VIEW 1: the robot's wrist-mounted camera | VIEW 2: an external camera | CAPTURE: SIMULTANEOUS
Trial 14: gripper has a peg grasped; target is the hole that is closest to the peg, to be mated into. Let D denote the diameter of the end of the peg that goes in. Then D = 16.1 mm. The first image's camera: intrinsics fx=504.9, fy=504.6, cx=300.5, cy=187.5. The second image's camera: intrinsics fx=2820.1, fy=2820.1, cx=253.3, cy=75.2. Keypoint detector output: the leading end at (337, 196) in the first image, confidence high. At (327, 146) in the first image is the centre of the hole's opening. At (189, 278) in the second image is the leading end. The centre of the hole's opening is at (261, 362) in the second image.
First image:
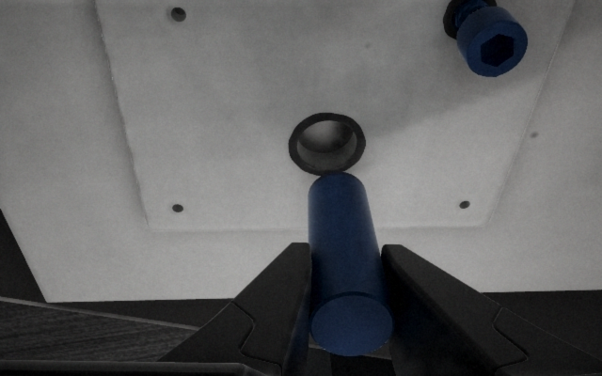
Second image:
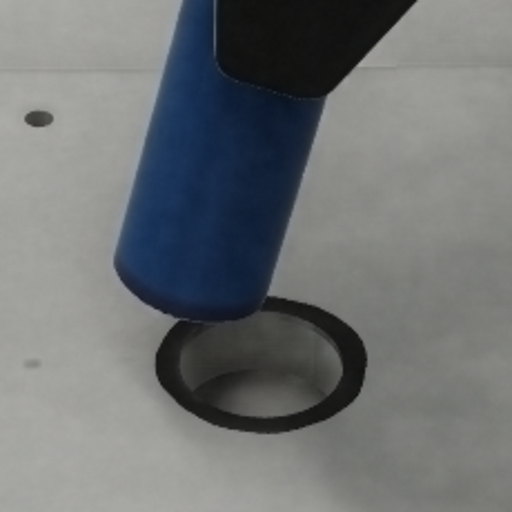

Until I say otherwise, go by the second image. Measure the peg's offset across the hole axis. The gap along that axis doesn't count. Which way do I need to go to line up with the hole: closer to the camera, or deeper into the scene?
Deeper into the scene.
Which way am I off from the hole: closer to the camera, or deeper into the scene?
Closer to the camera.
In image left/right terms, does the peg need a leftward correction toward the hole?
No
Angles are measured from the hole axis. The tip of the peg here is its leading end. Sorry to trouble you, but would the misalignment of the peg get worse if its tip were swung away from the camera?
No
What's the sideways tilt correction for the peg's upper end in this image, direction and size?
Left, 13°
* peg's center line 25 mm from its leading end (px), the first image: (343, 249)
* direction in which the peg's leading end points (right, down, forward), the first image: [0.01, -0.47, 0.89]
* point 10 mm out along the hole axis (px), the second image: (263, 287)
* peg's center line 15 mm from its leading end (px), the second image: (225, 155)
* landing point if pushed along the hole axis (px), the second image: (188, 376)
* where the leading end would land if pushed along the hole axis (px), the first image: (332, 167)
